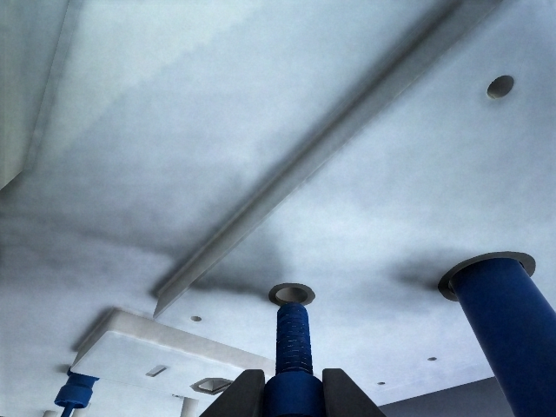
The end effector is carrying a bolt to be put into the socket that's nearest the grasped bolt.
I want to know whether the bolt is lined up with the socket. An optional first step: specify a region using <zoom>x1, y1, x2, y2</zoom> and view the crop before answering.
<zoom>230, 207, 440, 417</zoom>
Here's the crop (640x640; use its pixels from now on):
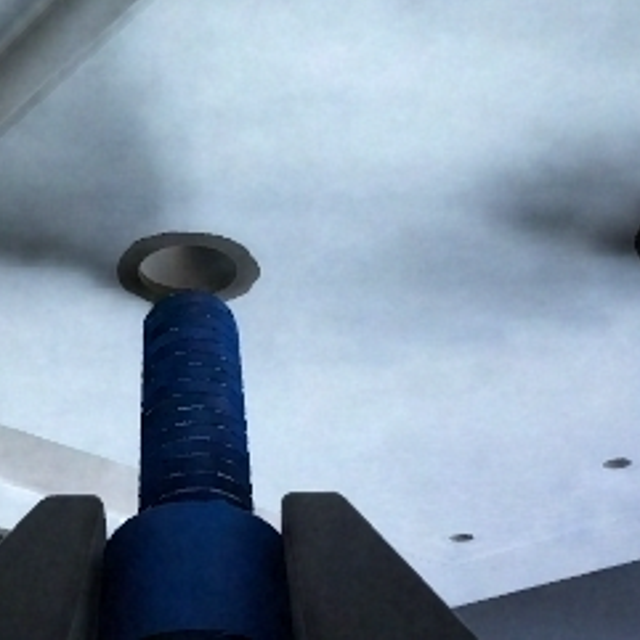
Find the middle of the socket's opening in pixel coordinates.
[187, 272]
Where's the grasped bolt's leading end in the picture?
[190, 327]
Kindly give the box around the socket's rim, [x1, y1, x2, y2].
[139, 245, 237, 297]
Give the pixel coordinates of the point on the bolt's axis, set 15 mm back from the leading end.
[194, 484]
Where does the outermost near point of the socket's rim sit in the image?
[187, 244]
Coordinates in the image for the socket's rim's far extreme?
[188, 297]
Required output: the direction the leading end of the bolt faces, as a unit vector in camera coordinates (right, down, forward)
[0.03, -0.44, 0.90]
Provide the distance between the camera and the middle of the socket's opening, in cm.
8.4 cm
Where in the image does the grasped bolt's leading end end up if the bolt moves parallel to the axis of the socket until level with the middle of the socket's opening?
[189, 282]
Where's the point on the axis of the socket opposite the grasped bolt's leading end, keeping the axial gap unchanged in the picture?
[189, 316]
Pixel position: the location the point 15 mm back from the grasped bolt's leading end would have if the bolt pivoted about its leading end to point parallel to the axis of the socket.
[196, 514]
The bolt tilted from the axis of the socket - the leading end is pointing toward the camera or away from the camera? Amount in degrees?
17° away
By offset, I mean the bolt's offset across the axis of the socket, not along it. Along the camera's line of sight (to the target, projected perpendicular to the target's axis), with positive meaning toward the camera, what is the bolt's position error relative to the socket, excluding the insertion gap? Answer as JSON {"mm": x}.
{"mm": -2}
